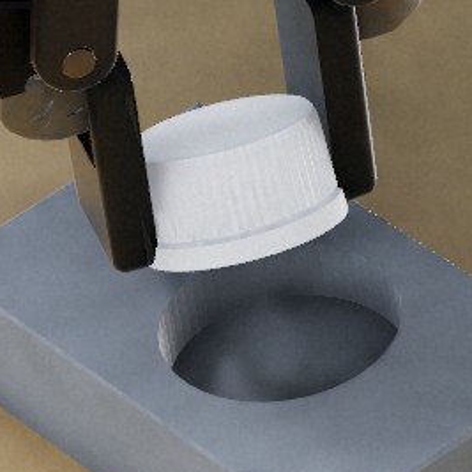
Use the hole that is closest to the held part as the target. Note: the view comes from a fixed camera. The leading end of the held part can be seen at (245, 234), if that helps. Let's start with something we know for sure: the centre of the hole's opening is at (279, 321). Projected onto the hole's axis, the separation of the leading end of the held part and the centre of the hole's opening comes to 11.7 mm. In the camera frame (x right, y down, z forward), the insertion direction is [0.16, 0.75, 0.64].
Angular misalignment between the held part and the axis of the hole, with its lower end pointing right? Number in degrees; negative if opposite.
+5

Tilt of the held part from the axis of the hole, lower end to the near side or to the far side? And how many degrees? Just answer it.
Near side, 24°

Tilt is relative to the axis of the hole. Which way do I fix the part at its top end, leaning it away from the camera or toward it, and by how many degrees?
Toward the camera, 24°

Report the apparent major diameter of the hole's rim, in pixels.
245 px

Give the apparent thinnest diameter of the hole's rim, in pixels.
155 px

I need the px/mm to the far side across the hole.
4.3

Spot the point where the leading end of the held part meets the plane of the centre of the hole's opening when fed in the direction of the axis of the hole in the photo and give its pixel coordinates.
(256, 295)

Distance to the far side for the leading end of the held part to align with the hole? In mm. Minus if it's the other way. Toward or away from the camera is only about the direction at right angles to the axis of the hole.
-7.0

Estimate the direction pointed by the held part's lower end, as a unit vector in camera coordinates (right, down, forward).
[0.25, 0.93, 0.28]

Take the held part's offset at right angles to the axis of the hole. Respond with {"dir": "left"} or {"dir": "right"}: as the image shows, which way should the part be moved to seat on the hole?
{"dir": "right"}

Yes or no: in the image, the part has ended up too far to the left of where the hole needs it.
Yes

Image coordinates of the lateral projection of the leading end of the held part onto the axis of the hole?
(269, 260)

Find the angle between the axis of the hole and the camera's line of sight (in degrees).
51°

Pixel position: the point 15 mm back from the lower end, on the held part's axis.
(220, 139)
